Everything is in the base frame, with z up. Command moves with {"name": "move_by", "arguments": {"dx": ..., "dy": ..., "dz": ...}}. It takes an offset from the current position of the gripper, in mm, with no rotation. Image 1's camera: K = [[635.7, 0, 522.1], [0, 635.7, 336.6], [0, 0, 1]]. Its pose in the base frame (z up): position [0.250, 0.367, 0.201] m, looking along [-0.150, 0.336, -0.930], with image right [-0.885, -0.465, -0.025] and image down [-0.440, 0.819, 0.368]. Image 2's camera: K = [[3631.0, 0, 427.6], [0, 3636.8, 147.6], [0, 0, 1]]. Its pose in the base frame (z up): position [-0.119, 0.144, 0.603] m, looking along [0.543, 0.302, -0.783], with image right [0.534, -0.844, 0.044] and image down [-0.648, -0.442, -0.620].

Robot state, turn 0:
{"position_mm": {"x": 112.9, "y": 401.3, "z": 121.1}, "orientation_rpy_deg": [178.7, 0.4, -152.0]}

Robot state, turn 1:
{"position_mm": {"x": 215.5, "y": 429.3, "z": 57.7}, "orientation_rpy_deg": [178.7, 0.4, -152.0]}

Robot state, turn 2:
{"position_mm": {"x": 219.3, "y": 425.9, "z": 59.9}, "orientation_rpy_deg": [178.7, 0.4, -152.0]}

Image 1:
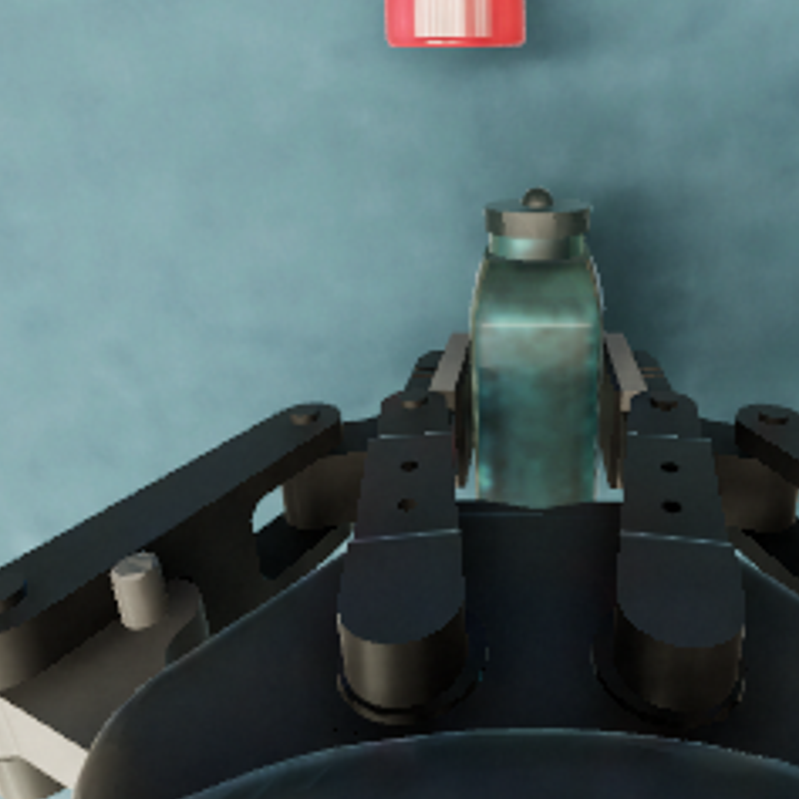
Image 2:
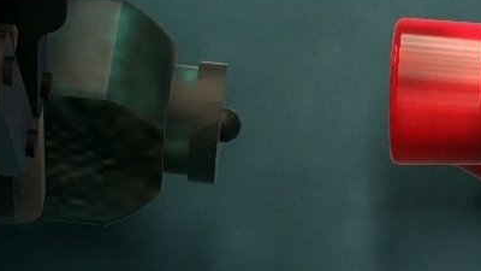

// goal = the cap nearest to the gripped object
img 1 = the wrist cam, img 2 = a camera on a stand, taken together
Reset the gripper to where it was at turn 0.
{"name": "move_by", "arguments": {"dx": -106.4, "dy": -24.6, "dz": 61.2}}
